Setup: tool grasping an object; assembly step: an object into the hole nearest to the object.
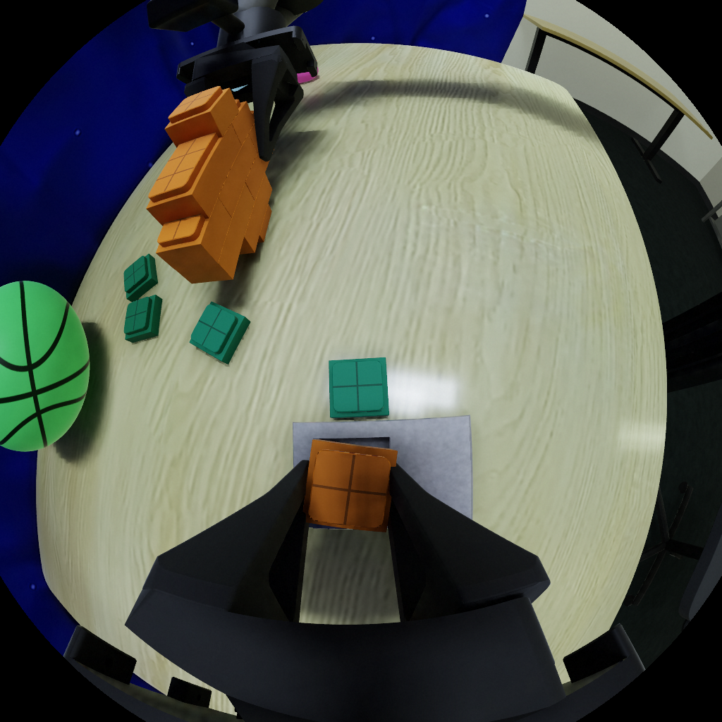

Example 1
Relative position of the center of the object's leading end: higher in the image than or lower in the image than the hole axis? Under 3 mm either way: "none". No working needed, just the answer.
none

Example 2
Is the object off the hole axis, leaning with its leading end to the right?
no

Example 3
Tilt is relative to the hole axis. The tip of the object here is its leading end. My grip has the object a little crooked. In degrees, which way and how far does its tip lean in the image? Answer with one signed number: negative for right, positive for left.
6.1°

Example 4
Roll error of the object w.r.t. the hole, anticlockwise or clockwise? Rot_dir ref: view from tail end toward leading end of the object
clockwise

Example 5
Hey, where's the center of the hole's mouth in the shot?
[352, 476]

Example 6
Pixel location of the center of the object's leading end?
[349, 480]

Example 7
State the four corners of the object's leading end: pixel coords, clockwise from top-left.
[317, 439], [390, 448], [381, 519], [308, 509]

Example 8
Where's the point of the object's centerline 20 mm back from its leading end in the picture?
[349, 488]

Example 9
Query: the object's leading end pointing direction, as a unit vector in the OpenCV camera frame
[-0.04, 0.26, 0.96]

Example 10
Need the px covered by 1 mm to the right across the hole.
2.2

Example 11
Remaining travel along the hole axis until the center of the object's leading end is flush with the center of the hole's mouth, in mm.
Can't tell exactly when looking along the axis: about 0 to 14 mm. A side view would settle it.

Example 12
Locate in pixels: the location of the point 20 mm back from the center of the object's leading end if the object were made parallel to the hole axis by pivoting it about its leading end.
[343, 489]

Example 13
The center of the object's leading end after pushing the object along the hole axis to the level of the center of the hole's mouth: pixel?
[351, 477]
